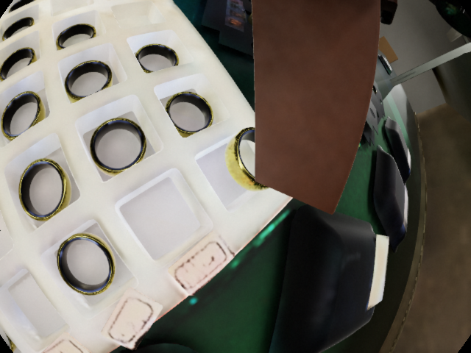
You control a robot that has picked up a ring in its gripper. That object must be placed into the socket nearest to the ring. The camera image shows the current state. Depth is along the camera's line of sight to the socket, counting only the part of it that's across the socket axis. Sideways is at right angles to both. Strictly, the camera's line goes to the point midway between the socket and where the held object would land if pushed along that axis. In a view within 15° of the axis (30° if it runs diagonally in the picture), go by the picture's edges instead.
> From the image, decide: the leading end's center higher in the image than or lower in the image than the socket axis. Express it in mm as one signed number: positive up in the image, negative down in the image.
0
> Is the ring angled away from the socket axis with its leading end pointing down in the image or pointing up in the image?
down
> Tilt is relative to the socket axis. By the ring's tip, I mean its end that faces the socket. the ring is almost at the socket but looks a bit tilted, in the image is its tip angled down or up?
its tip is angled down.
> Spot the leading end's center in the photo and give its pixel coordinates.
(250, 162)
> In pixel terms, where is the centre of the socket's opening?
(235, 169)
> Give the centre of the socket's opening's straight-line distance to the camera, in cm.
8.4 cm
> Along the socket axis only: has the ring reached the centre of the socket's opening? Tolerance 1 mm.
no
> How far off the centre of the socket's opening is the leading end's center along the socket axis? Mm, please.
12 mm
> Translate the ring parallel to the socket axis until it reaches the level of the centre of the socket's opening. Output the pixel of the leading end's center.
(235, 169)
